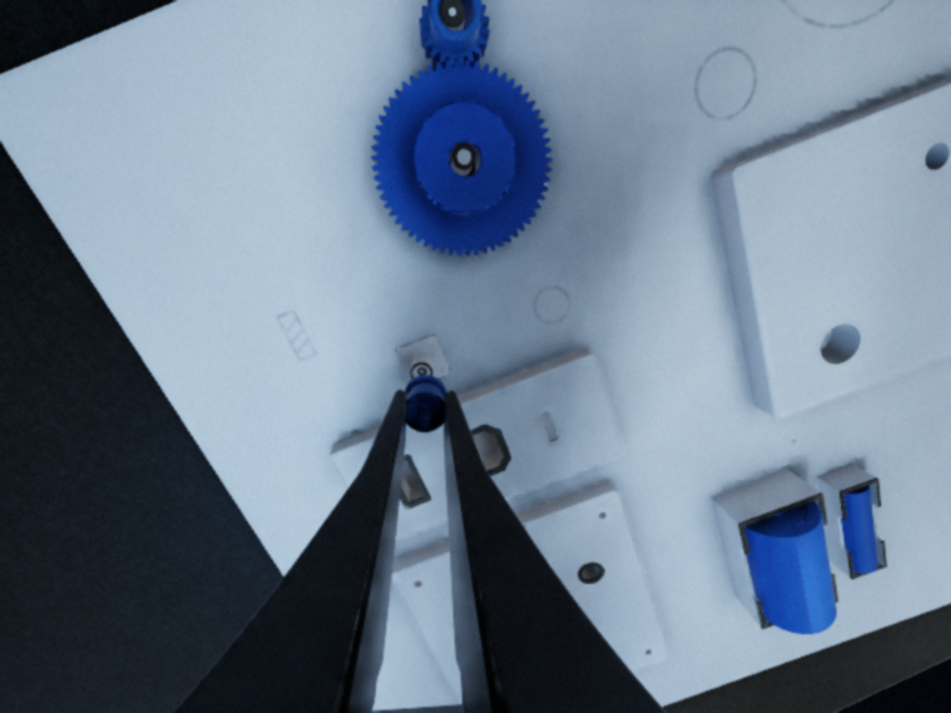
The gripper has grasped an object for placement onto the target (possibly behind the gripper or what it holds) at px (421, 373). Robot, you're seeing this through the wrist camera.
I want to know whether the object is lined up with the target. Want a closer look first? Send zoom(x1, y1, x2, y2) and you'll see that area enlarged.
zoom(370, 330, 520, 480)
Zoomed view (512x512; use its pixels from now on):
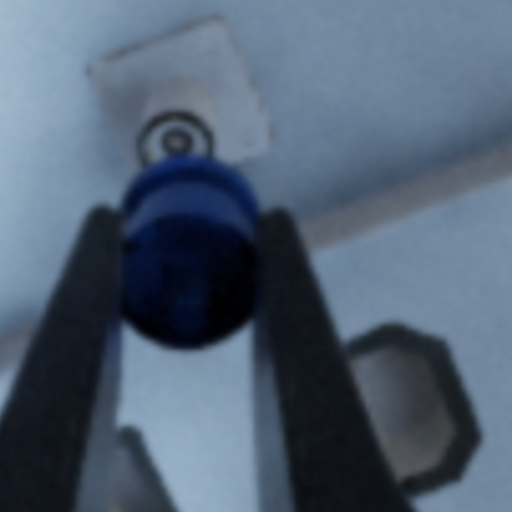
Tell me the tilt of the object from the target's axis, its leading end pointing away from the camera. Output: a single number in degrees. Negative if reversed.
0
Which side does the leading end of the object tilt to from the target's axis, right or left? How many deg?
left, 1°
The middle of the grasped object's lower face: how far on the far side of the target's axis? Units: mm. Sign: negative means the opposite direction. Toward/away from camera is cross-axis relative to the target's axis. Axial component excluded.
+2.1
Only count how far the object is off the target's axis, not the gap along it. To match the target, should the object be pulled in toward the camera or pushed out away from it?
Pulled in
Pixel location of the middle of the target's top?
(176, 148)
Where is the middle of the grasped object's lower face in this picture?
(189, 221)
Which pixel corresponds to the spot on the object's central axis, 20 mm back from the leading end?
(187, 307)
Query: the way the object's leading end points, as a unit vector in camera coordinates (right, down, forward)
[-0.11, -0.28, 0.95]
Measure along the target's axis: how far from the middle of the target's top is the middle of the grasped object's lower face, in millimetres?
16.2 mm
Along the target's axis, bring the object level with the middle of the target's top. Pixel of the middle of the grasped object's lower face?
(193, 168)
